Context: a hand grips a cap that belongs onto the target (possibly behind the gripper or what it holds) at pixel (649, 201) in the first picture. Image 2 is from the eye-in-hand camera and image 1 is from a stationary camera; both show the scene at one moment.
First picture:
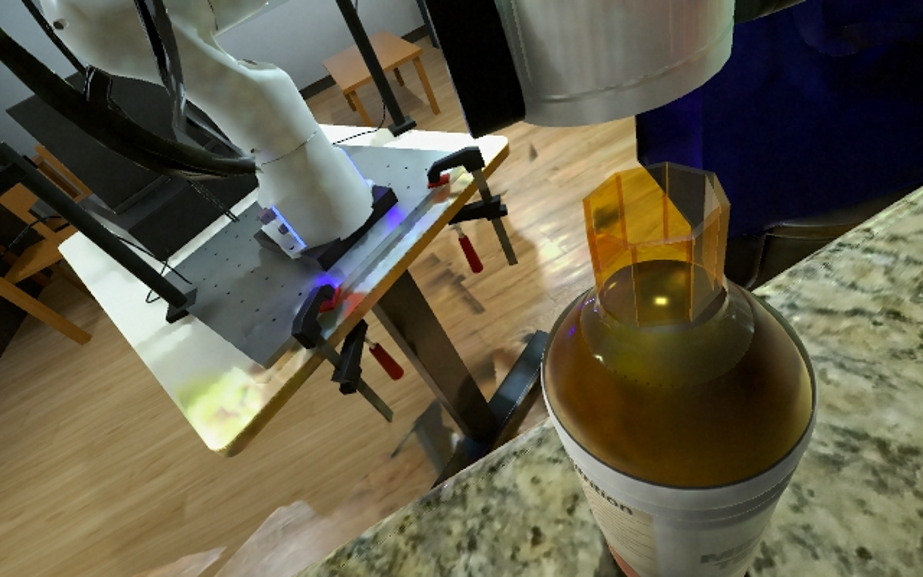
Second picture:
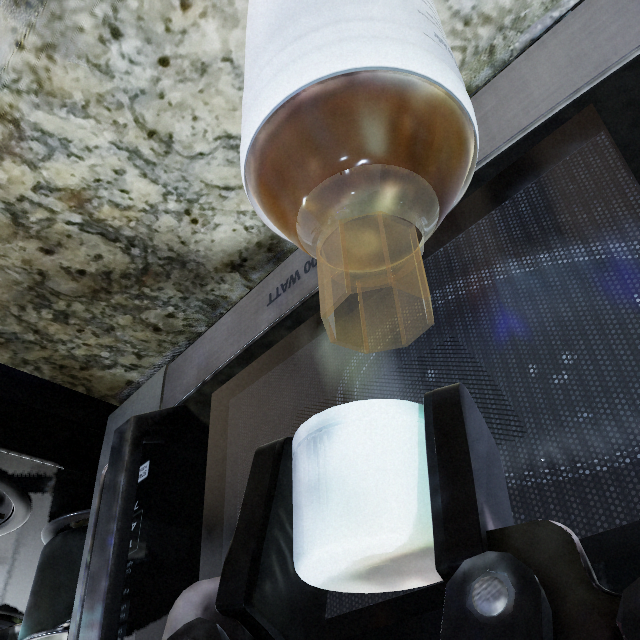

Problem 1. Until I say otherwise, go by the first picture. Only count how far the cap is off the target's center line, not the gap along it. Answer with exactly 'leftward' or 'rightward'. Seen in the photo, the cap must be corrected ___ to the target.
rightward
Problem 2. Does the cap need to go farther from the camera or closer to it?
Farther from the camera, by 2.8 mm.
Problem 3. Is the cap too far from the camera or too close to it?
Too close to the camera, by 2.8 mm.
